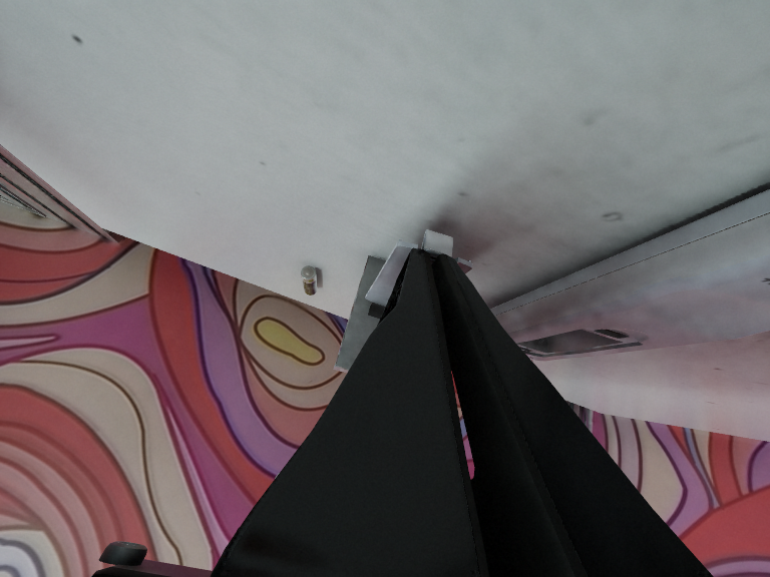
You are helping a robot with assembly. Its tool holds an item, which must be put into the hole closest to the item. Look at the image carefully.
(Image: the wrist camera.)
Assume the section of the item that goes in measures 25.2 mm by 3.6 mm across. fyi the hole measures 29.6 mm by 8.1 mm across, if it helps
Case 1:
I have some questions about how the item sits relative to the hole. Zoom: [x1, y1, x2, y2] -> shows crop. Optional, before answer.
[300, 190, 460, 350]
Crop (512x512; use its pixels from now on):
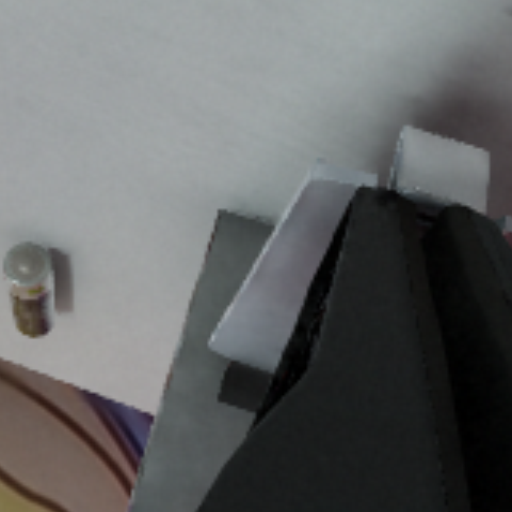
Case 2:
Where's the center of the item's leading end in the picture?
(283, 368)
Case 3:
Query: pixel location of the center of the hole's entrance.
(309, 405)
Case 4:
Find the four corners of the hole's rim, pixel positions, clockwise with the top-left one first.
(229, 355), (399, 407), (389, 454), (216, 403)
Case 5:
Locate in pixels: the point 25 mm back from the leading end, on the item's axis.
(329, 319)
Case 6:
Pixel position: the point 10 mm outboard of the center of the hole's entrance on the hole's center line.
(323, 392)
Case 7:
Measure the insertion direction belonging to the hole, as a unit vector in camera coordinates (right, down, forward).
[-0.18, 0.29, 0.94]
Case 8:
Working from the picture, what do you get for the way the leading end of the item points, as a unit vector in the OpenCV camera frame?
[-0.23, 0.31, 0.92]
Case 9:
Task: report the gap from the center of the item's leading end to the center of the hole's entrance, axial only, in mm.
6.4 mm
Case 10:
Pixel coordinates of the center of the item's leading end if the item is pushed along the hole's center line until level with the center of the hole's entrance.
(275, 377)
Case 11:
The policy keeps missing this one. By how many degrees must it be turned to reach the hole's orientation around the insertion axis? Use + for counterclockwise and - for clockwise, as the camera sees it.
-3°
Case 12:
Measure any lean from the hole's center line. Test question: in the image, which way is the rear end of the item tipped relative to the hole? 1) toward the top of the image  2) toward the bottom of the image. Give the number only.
1
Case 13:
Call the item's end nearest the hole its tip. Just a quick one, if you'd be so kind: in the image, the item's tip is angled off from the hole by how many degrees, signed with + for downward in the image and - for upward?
+2°
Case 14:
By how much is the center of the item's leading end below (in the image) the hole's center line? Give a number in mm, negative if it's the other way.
-4.3
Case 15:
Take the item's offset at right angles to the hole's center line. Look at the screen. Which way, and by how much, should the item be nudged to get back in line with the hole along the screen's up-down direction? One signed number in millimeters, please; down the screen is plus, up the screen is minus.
+4.3 mm
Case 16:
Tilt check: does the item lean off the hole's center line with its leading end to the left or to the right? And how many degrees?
left, 3 degrees
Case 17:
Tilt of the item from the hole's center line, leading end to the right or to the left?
left
